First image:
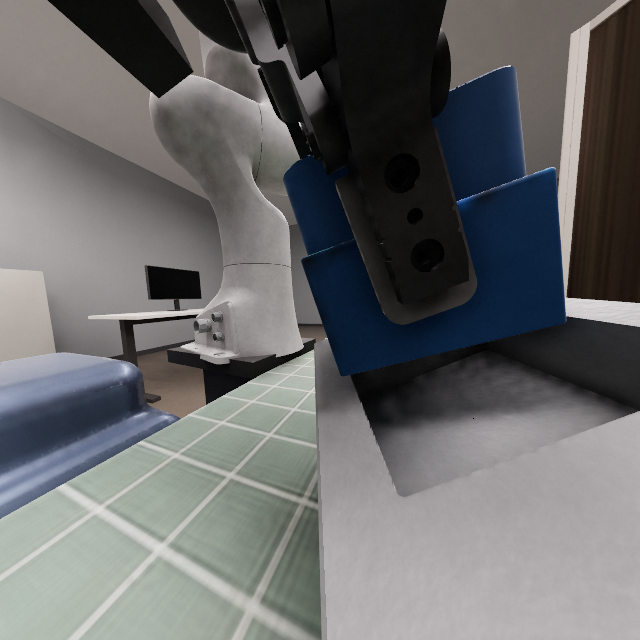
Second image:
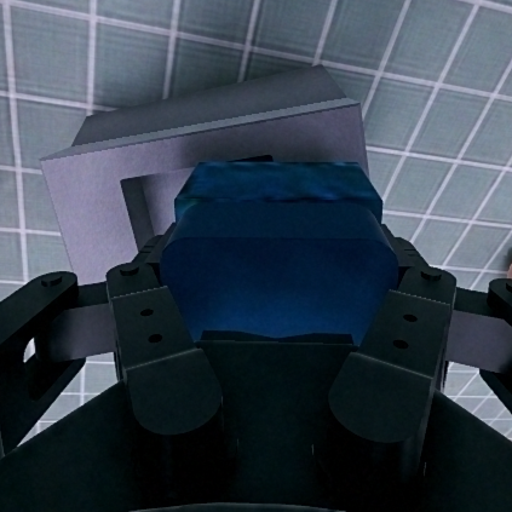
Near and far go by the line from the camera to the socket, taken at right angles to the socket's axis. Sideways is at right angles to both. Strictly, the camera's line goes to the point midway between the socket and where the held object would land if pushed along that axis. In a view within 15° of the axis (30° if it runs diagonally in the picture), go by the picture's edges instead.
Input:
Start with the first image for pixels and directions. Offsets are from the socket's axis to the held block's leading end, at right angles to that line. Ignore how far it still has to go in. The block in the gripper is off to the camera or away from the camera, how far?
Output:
Away from the camera, 27 mm.
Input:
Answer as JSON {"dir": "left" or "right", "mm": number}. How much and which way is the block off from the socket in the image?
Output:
{"dir": "left", "mm": 10}
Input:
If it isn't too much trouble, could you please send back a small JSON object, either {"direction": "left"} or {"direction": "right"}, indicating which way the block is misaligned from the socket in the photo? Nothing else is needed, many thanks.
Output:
{"direction": "left"}
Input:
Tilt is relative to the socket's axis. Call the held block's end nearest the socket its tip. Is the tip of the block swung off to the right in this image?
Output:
No.
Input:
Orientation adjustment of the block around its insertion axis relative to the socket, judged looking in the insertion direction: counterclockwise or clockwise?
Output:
counterclockwise
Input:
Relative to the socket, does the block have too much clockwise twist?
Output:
Yes.
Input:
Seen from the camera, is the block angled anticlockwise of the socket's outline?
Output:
No
